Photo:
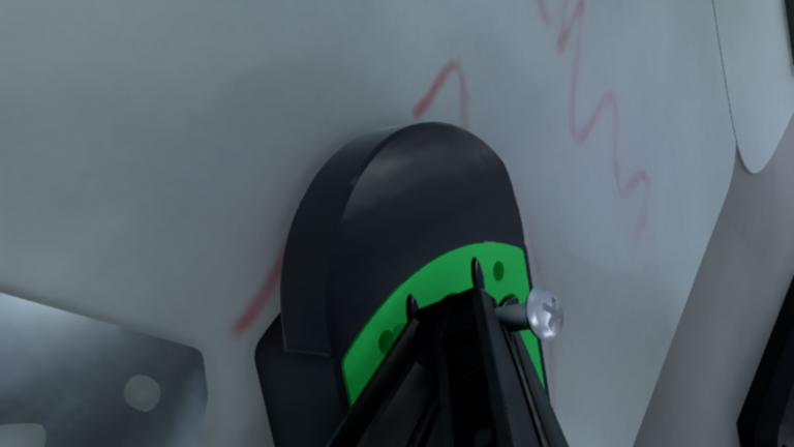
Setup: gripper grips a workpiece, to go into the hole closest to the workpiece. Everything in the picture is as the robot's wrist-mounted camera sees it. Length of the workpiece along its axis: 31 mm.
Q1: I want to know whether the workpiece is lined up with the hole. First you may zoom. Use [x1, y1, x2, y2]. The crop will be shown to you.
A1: [300, 177, 570, 447]
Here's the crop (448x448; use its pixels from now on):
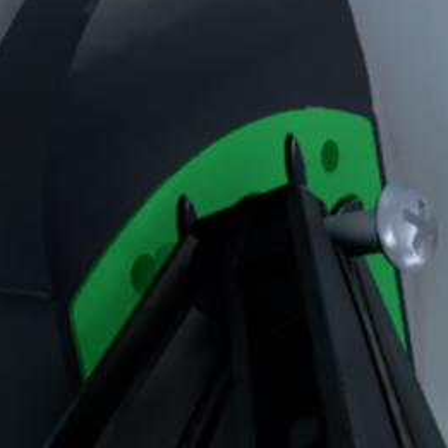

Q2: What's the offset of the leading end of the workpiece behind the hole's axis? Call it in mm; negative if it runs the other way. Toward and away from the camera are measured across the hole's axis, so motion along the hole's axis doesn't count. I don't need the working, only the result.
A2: -0.9

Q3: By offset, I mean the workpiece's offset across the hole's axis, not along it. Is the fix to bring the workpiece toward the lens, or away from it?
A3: Away from the lens, 0.9 mm.

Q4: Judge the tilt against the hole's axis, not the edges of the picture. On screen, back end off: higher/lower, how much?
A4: Higher, 9°

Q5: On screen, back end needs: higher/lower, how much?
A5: Lower, 9°

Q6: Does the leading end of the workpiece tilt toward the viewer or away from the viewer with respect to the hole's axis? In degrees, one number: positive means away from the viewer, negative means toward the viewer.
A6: 9

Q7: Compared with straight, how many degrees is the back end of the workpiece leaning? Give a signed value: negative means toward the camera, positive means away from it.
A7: -9°
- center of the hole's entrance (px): [144, 275]
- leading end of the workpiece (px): [167, 263]
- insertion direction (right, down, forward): [-0.78, 0.02, 0.62]
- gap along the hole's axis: 3.6 mm
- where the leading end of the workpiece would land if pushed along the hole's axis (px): [140, 260]
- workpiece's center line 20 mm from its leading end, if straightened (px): [340, 278]
